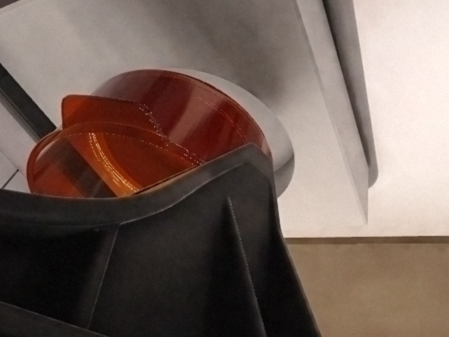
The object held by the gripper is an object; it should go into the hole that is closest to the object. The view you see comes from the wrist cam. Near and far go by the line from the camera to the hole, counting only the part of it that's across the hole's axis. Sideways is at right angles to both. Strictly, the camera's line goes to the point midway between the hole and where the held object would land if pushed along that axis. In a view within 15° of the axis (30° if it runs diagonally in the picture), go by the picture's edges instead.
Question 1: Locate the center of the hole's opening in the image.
(196, 153)

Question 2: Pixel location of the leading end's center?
(179, 151)

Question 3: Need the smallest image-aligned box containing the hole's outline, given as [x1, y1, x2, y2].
[102, 68, 294, 214]

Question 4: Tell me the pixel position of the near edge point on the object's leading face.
(208, 80)

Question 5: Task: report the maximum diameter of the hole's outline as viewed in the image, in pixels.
201

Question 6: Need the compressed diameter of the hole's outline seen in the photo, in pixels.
134

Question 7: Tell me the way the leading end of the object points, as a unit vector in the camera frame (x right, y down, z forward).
[0.24, -0.69, 0.69]

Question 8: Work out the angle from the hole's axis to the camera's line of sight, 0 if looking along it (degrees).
48.5

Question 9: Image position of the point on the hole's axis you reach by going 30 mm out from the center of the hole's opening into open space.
(173, 209)

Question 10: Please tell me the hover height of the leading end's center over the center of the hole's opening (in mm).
3

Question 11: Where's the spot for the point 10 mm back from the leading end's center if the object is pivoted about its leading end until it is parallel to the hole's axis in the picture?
(171, 169)

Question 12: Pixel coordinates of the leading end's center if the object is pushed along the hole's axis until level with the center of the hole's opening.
(181, 147)

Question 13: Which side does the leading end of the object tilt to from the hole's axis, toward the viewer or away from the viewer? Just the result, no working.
Away

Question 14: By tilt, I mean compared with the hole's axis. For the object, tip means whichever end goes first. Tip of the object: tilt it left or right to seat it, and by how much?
Left by 2.5°

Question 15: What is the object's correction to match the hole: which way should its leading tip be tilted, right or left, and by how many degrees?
Left, 2.5 degrees

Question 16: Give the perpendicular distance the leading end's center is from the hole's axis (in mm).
7
